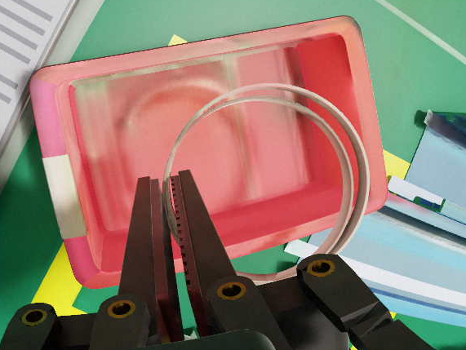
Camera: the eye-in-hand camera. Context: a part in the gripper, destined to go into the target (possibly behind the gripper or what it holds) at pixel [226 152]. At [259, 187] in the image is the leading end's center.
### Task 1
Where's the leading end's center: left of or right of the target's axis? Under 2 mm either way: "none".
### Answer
right
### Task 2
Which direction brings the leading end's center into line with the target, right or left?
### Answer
left
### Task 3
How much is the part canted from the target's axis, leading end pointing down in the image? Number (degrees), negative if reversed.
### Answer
+6
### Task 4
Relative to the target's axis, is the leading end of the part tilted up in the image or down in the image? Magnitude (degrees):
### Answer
down, 6 degrees
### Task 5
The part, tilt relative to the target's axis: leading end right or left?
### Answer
right
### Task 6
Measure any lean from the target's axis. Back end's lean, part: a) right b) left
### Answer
b
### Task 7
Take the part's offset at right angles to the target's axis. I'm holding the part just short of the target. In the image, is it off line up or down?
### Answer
down
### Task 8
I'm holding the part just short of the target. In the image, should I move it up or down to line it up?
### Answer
up
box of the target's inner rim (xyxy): [52, 29, 372, 275]
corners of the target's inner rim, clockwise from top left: [52, 81], [343, 29], [372, 199], [97, 275]
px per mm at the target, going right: 2.3
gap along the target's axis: 15.7 mm
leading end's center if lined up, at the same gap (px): [236, 158]
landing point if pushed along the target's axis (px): [248, 179]
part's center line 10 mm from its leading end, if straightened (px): [268, 193]
